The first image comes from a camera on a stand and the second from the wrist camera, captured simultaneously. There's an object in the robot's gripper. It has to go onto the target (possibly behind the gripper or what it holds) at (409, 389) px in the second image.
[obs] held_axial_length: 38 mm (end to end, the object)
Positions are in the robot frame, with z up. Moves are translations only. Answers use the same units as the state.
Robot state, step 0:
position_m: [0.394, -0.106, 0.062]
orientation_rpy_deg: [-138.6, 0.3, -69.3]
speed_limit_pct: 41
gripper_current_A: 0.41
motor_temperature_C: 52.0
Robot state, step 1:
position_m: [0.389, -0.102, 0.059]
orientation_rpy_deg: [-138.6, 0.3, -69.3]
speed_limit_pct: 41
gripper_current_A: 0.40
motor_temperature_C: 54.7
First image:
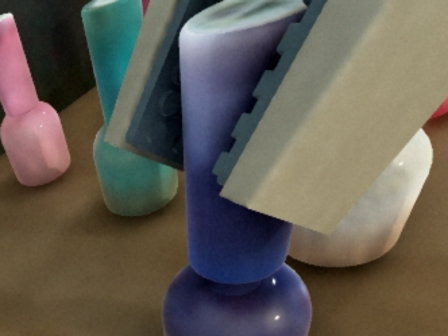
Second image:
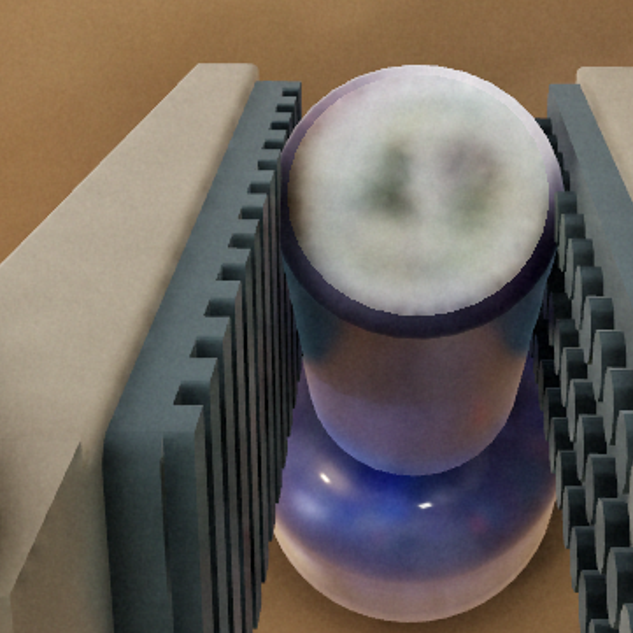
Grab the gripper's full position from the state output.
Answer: [0.389, -0.102, 0.059]

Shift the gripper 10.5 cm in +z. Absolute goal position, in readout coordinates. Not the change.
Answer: [0.389, -0.102, 0.164]
